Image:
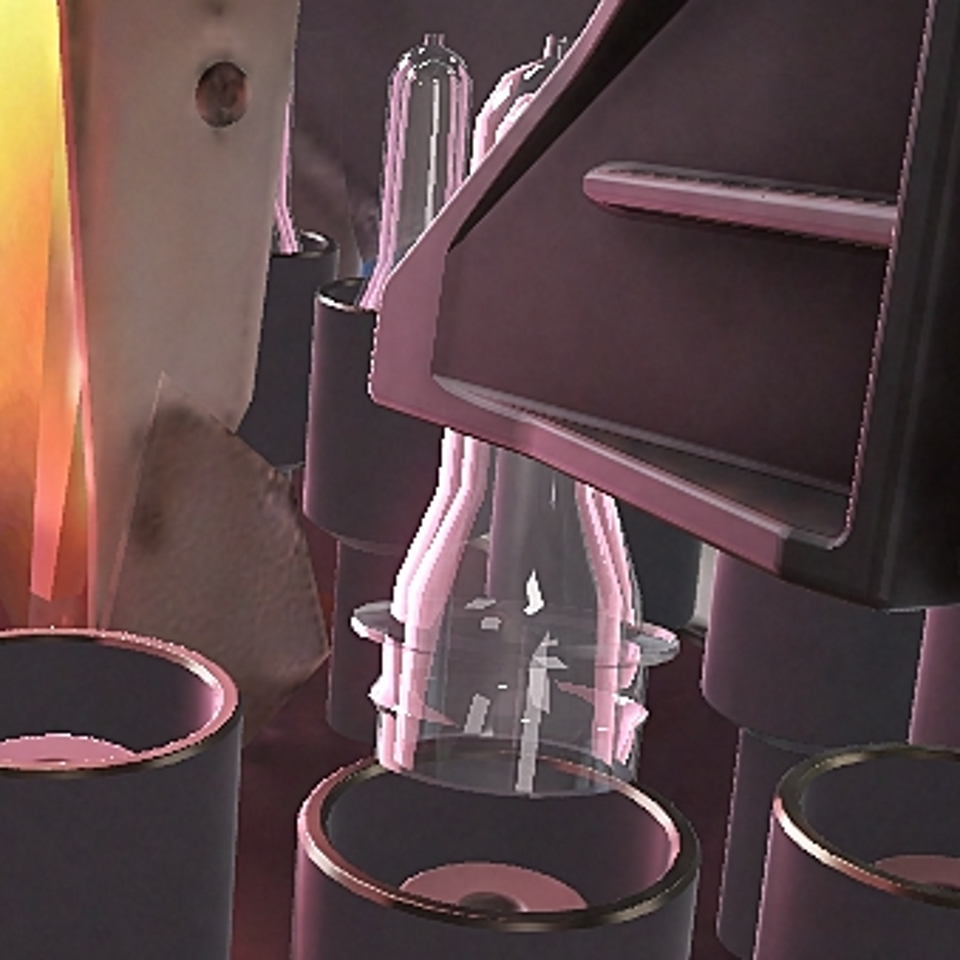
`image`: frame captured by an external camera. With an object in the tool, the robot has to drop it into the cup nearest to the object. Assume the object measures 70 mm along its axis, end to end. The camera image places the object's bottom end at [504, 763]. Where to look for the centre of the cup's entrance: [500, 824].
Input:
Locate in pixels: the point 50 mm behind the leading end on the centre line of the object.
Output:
[546, 249]

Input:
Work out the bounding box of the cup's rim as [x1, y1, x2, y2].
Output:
[325, 752, 673, 908]

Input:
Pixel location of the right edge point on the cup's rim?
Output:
[675, 840]

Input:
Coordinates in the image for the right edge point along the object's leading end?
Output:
[633, 774]

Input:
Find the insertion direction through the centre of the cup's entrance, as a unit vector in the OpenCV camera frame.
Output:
[-0.08, 0.96, 0.25]

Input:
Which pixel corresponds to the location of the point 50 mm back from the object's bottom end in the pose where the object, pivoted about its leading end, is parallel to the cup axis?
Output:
[548, 257]

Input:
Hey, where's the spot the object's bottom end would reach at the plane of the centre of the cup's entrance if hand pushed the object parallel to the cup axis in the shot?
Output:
[499, 815]

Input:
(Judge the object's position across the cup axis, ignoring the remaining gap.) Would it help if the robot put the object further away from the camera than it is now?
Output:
No

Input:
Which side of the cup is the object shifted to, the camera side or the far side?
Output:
The far side, 2.0 mm.

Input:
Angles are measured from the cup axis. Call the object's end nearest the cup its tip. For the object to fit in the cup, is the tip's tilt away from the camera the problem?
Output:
No

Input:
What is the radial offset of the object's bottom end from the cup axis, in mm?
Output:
2.0 mm
